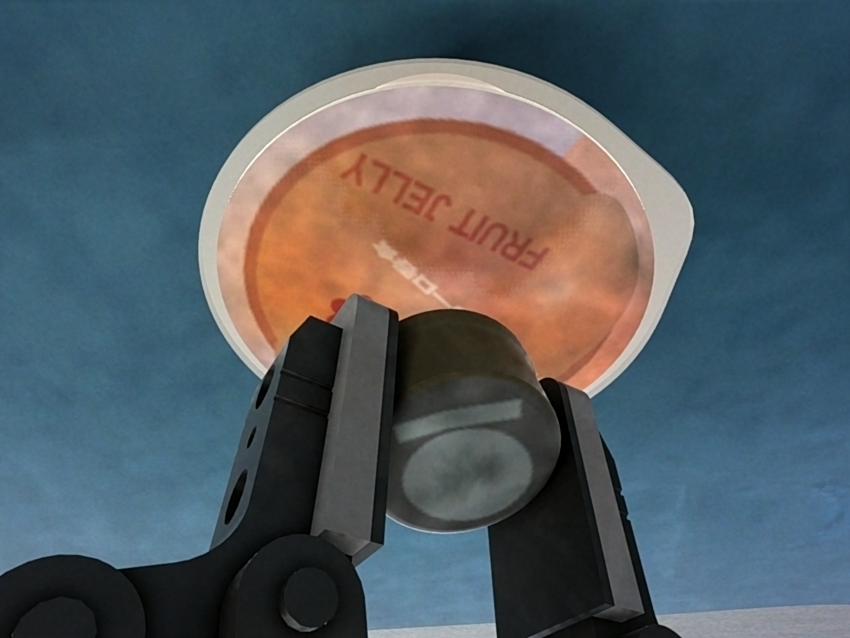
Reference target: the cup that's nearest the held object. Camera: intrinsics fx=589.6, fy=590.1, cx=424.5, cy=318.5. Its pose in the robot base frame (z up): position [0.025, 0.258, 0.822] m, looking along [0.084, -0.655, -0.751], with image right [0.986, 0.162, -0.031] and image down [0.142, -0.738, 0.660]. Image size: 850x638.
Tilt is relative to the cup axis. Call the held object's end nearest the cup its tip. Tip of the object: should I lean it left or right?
Right.
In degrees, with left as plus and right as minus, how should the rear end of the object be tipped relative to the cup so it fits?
+11°
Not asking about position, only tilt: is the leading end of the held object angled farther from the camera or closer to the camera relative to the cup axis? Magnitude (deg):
Farther, 13°
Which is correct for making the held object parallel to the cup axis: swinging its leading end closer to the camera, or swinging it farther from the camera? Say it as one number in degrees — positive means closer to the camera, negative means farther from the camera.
13
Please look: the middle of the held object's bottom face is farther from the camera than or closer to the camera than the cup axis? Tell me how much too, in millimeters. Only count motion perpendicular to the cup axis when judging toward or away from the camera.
Closer, 0.3 mm
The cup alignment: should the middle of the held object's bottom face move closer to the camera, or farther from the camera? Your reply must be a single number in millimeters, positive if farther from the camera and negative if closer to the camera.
0.3
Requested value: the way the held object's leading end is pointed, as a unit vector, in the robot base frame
[-0.15, -0.24, -0.96]
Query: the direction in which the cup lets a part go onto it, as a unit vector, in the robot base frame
[0.00, 0.00, -1.00]
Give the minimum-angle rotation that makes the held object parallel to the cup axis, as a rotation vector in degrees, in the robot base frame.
[14, -9, 0]
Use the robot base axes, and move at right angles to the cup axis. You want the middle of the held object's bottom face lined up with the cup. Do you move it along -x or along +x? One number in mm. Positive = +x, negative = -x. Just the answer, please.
0.0
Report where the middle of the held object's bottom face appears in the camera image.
x=440, y=389
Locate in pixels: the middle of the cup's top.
x=441, y=297
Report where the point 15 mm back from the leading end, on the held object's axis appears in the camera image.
x=459, y=450
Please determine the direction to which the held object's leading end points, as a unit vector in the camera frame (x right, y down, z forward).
[-0.16, -0.47, 0.87]
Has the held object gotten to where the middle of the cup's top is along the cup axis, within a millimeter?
No
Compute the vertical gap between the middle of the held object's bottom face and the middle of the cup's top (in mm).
24.6 mm
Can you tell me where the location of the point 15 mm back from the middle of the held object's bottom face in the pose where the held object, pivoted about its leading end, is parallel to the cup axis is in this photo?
x=439, y=466
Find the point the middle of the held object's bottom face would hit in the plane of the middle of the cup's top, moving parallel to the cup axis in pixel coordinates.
x=441, y=296
